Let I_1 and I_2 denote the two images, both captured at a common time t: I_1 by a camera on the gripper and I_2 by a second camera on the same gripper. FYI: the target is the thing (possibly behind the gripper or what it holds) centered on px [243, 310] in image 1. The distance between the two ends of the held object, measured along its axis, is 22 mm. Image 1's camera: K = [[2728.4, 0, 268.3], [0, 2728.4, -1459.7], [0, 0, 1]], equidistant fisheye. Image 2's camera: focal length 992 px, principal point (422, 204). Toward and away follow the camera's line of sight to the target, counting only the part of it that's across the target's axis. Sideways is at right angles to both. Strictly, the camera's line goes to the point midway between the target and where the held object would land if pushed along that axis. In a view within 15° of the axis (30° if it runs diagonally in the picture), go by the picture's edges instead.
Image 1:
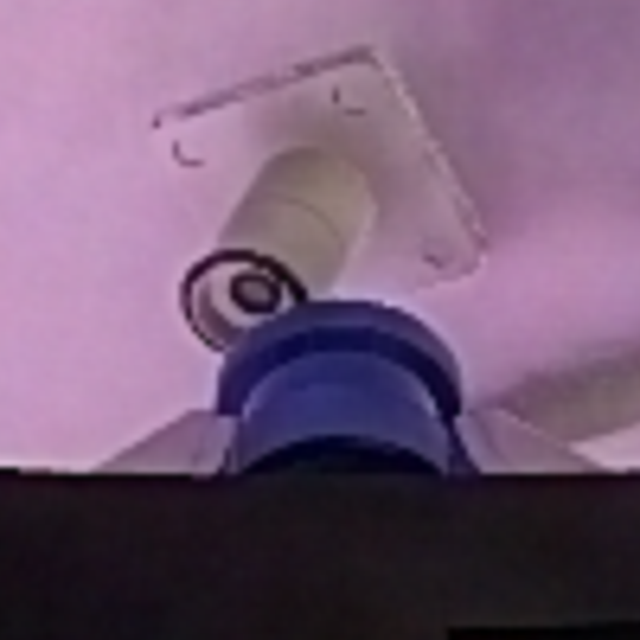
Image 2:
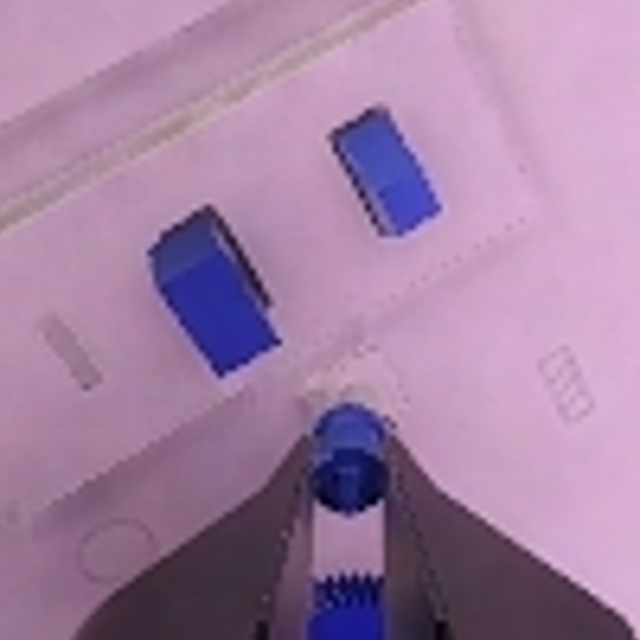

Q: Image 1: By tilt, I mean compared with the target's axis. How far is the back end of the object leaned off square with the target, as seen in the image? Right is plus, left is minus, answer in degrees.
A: 14.3°
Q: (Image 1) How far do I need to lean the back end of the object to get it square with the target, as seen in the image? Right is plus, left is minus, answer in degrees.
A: -14.3°
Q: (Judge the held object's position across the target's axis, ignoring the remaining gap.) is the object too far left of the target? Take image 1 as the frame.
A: no
